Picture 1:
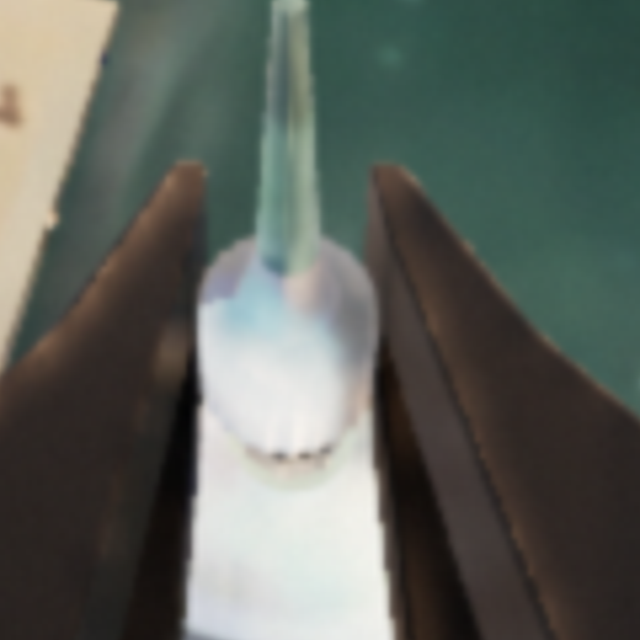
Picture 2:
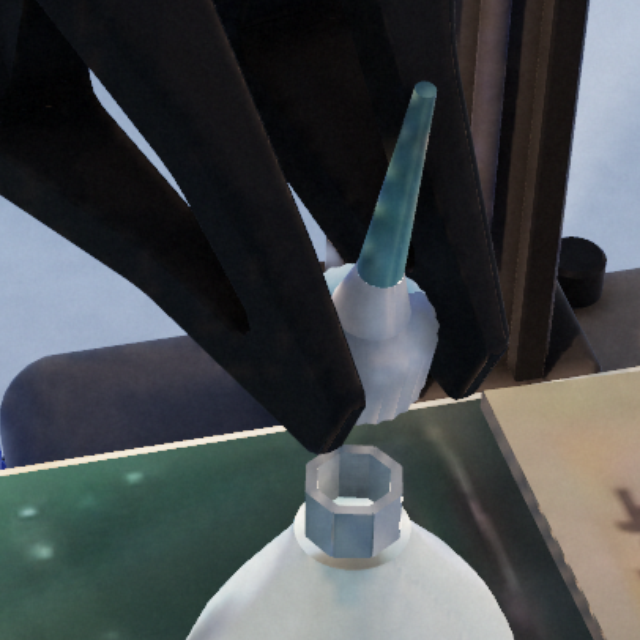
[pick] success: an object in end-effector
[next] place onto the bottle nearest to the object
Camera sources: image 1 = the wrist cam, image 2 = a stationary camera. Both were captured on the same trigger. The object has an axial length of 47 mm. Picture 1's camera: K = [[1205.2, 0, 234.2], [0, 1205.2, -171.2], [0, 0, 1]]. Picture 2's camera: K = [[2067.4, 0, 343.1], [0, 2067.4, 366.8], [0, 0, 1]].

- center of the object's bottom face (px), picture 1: (286, 367)
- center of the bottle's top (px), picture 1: (291, 397)
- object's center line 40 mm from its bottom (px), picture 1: (288, 68)
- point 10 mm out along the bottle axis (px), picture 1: (292, 368)
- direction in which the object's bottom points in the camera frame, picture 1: [0.02, 0.80, 0.60]
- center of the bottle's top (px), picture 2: (354, 478)
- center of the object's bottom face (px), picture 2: (355, 368)
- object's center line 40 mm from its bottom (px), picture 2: (415, 135)
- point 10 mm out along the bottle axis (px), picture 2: (356, 418)
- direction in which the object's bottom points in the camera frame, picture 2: [-0.14, 0.58, 0.80]
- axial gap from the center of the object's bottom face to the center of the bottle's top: 16.3 mm
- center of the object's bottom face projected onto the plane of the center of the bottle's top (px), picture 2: (351, 468)
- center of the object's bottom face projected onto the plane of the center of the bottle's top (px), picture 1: (285, 414)

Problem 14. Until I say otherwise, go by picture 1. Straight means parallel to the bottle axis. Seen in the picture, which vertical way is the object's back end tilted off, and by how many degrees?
Up, 14°

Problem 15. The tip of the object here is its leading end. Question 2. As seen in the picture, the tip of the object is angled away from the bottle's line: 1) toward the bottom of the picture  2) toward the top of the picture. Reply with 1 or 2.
1

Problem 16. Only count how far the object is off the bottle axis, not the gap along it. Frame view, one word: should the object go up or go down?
up
